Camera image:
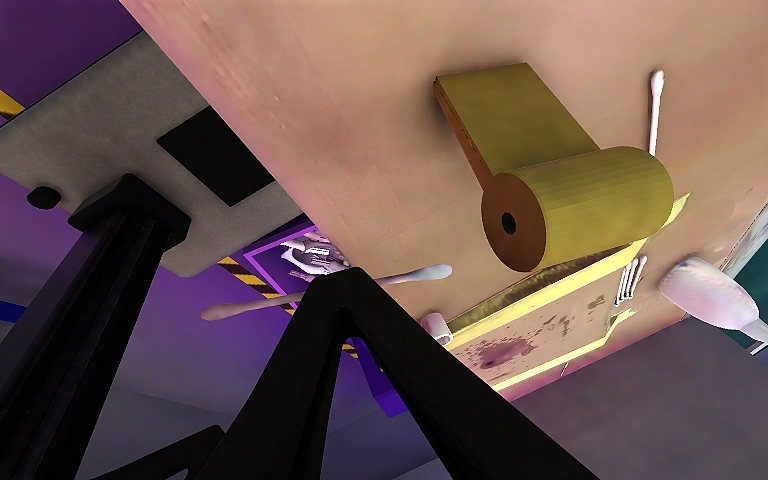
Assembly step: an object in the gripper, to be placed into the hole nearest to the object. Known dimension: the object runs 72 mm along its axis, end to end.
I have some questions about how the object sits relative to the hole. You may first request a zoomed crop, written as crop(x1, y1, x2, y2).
crop(340, 180, 530, 370)
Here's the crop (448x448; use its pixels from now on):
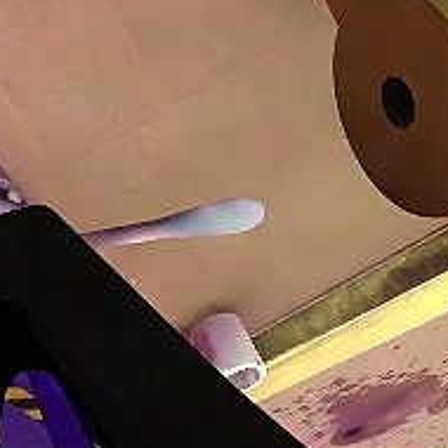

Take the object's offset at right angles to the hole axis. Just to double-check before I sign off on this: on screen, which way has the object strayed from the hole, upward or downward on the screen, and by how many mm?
Downward, 8 mm

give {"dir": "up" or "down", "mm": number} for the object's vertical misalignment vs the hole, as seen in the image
{"dir": "down", "mm": 8}

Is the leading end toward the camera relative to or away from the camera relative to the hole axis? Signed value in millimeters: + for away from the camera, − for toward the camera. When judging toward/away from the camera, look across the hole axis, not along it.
9

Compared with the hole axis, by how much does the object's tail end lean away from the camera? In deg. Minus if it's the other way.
9

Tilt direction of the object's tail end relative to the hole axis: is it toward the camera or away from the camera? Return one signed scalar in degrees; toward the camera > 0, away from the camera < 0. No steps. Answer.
-9

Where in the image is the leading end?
(265, 209)

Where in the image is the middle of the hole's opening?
(397, 102)

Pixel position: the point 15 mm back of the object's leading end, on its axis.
(142, 231)

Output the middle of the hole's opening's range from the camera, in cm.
8.4 cm

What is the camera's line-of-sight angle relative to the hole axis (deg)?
57

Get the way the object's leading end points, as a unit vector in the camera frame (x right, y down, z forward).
[0.98, -0.18, -0.01]

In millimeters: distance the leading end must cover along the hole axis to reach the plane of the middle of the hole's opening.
15 mm

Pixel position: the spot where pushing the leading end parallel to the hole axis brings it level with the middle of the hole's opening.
(377, 178)
